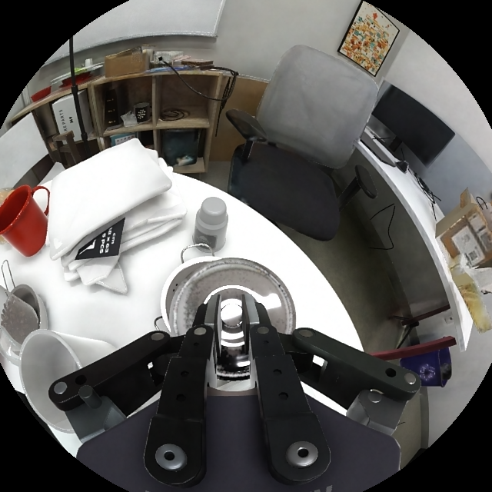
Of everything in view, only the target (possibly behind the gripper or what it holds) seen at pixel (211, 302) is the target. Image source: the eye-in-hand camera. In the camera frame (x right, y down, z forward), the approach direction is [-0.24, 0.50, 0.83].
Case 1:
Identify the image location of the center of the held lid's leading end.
(232, 317)

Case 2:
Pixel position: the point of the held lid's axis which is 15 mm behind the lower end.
(232, 315)

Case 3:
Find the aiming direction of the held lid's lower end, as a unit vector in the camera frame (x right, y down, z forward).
[-0.06, 0.45, 0.89]

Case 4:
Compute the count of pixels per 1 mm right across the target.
1.0

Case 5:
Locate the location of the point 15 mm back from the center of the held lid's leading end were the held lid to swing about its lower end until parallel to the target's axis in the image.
(236, 314)

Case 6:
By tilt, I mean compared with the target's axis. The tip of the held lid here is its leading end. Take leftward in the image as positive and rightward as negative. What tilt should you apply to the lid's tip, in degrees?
10°

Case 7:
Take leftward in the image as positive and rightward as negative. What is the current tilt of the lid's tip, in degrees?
-10°

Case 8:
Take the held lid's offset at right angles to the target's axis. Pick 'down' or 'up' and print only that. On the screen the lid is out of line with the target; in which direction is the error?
down

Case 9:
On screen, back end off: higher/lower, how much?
Lower, 4°

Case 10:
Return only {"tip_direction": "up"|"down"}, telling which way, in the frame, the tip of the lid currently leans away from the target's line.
{"tip_direction": "up"}

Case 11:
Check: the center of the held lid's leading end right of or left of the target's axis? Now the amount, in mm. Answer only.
Right, 13.7 mm

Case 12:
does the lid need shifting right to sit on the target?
no
